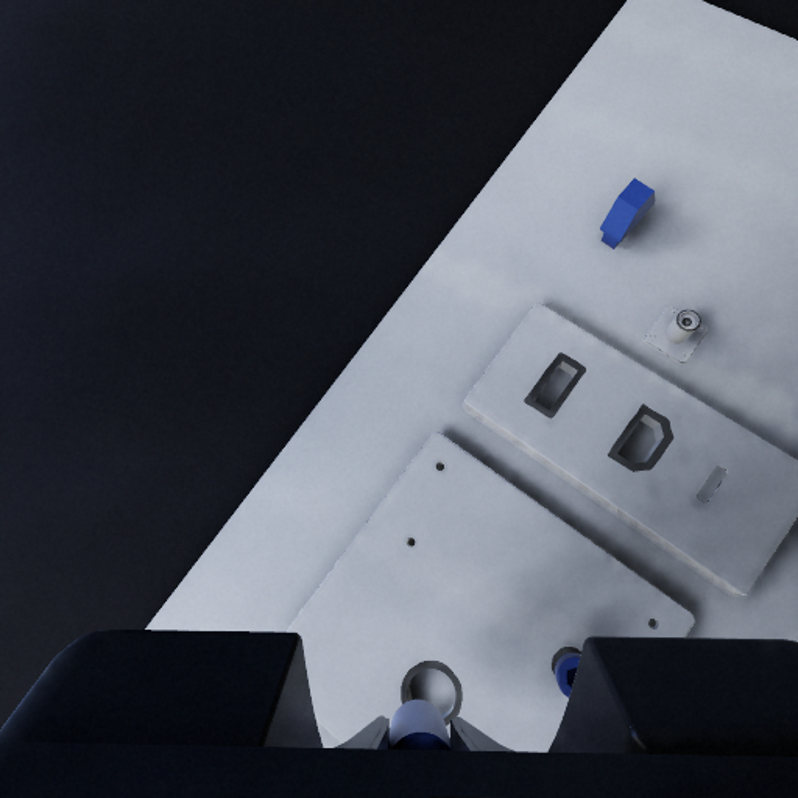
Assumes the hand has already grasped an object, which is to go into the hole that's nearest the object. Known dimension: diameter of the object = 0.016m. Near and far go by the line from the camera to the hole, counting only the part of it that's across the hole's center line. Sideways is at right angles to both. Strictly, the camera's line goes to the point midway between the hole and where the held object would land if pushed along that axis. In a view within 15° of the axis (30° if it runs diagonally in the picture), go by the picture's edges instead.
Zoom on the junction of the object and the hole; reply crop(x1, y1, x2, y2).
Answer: crop(330, 618, 510, 798)
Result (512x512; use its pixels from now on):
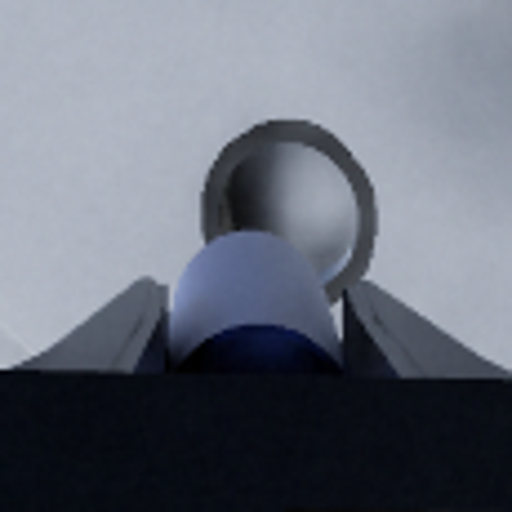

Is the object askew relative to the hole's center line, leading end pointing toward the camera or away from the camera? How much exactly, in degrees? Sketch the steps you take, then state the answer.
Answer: Leading end at (249, 317)
20 mm back along its center line: (253, 361)
If it were straight, that would be at (221, 389)
The difference has a component of 38.8 px toward the camera
At about 11.84 px/mm, that's 38.8 / 11.84 = 3.3 mm
Its back end leans asin(3.3 / 20) = 9° that way, so its leading end points away from the camera
=> away, 9 degrees

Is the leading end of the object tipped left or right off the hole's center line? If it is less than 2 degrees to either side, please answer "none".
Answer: left
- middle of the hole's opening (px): (288, 217)
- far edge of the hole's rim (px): (260, 286)
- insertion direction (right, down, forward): [0.16, 0.23, 0.96]
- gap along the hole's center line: 36.2 mm
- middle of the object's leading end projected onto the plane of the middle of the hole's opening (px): (288, 223)
